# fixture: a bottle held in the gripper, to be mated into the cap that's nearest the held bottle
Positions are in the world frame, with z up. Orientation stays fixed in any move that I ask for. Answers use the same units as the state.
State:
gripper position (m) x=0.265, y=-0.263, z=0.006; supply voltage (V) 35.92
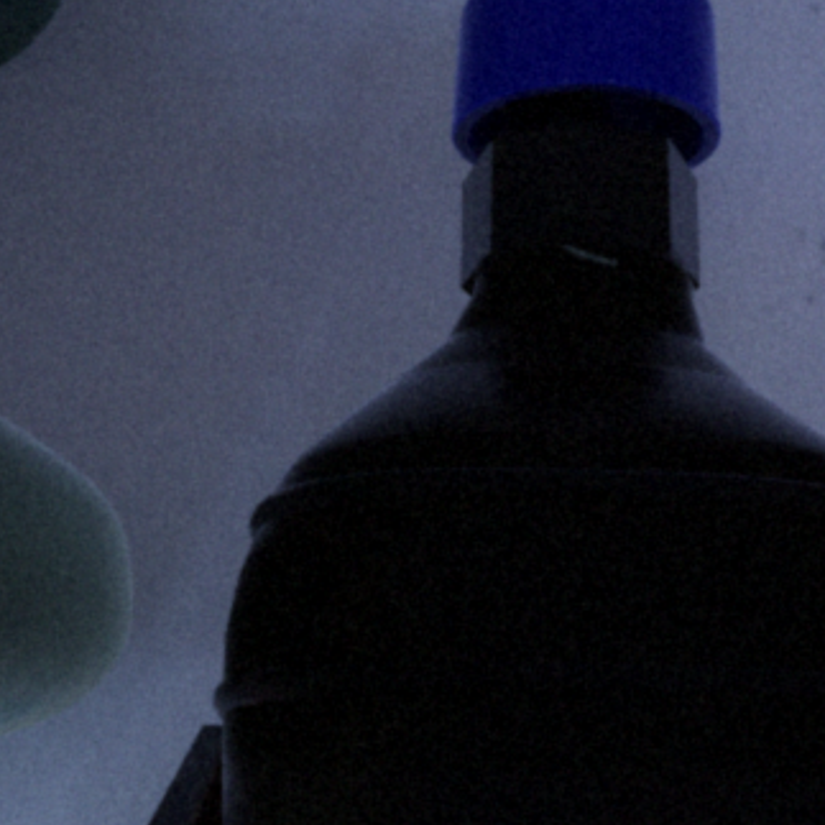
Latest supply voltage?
35.92 V
